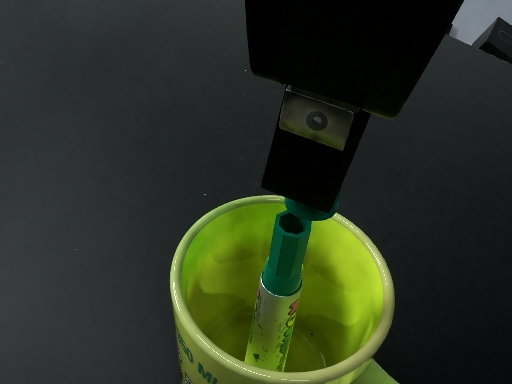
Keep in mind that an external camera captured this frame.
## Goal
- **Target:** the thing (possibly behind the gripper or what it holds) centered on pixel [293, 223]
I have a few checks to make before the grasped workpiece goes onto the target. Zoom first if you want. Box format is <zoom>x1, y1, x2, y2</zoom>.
<zoom>230, 150, 360, 280</zoom>
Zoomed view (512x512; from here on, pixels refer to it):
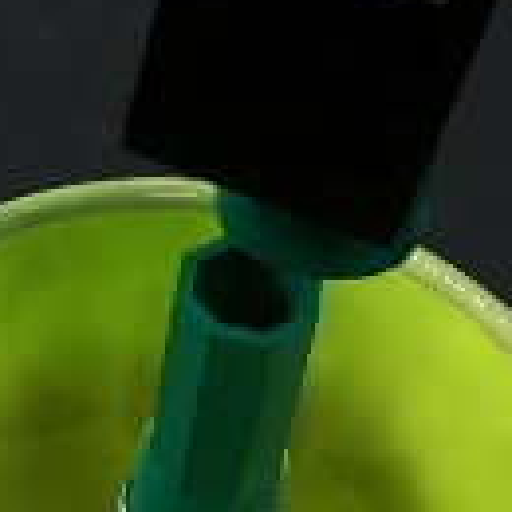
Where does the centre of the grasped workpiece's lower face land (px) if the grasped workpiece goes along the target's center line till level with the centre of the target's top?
(301, 292)
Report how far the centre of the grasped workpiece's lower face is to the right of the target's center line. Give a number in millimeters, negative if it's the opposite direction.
4
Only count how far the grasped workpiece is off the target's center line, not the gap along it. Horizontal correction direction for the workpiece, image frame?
left
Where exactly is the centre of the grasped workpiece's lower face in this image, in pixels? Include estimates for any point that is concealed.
(320, 211)
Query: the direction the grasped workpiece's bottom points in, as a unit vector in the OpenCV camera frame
[-0.03, 0.78, 0.62]
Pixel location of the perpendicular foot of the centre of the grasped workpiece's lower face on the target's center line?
(265, 207)
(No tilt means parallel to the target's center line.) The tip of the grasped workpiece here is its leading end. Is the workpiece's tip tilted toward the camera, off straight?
Yes.
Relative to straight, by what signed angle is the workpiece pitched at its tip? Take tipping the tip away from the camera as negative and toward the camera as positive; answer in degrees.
+3°
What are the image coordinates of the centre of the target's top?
(248, 288)
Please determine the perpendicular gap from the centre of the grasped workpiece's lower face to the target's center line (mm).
5
